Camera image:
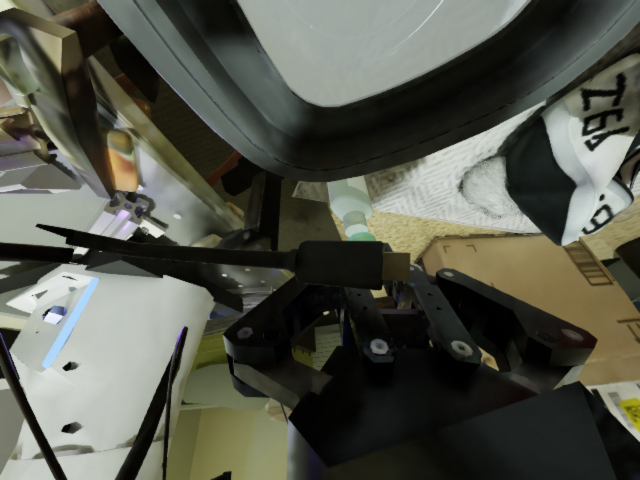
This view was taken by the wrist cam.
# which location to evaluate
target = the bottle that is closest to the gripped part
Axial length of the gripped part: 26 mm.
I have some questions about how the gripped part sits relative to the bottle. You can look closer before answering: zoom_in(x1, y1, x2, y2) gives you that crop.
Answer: zoom_in(310, 200, 410, 300)
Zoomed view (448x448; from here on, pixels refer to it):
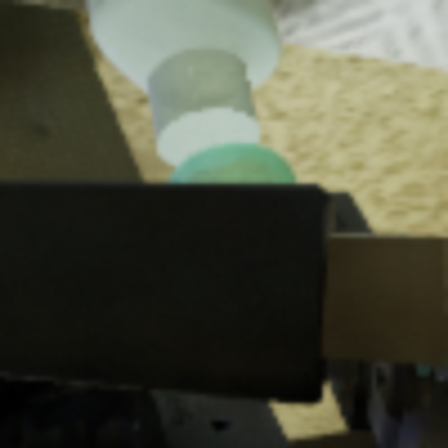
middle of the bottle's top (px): x=208, y=140
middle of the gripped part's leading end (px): x=229, y=190
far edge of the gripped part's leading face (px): x=238, y=235
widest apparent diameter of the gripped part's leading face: 132 px
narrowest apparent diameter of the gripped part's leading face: 93 px
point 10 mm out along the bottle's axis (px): x=217, y=189
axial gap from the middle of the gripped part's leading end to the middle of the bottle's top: 5.4 mm
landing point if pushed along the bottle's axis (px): x=224, y=165
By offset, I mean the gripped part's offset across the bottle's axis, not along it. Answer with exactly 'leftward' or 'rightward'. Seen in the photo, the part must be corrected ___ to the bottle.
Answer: leftward
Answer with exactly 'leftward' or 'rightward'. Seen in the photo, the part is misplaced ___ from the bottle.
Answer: rightward
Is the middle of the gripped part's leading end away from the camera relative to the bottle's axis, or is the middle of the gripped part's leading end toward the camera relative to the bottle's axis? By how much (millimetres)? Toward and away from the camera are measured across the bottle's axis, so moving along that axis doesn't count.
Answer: away, 8.5 mm
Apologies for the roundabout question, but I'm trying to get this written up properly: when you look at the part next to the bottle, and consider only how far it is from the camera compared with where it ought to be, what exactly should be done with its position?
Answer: Move it closer to the camera
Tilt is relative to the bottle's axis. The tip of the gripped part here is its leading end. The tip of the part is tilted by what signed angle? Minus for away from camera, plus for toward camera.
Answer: -14°
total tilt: 14 degrees
